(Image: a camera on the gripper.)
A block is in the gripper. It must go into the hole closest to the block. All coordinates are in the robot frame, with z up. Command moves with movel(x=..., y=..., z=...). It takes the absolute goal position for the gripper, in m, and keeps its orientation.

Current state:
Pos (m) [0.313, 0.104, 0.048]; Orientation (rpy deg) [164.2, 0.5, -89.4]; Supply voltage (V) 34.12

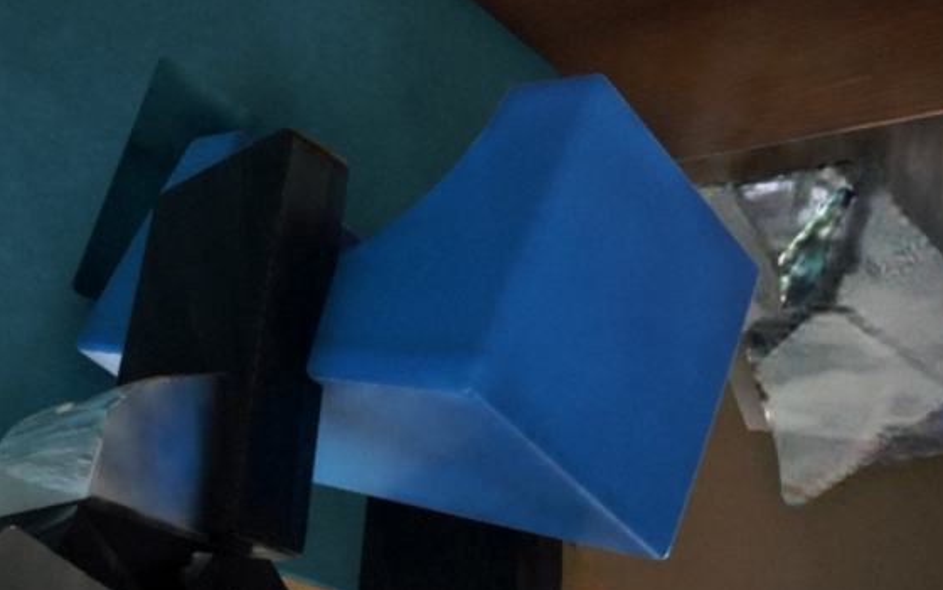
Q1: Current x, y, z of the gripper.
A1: [0.313, 0.104, 0.048]
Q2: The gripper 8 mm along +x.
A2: movel(x=0.321, y=0.104, z=0.048)
